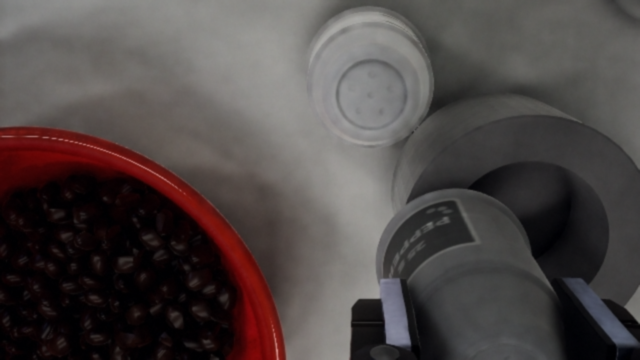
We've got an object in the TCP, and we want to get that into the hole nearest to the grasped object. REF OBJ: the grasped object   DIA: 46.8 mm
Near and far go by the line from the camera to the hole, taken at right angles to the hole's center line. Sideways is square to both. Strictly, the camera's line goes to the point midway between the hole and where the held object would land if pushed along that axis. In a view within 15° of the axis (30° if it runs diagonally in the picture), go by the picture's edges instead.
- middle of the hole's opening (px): (526, 239)
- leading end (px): (452, 261)
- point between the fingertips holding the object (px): (476, 317)
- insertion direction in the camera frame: [0.05, -0.25, 0.97]
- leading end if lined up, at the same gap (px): (530, 245)
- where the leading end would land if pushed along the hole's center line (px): (449, 255)
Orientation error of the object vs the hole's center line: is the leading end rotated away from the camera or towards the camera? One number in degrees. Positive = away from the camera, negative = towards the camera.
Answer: 1
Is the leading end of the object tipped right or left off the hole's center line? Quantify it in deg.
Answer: left, 1°
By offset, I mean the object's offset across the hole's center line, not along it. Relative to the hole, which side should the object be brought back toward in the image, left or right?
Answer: Right
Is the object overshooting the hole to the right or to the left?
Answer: left
